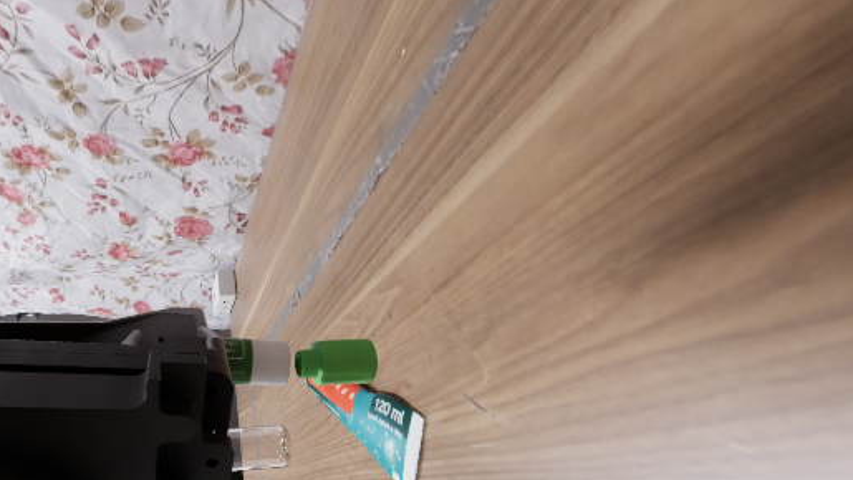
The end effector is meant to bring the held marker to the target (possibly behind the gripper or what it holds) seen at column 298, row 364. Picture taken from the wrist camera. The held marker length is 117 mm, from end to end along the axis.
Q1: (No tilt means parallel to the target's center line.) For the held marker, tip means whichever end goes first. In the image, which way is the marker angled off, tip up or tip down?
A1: Tip down
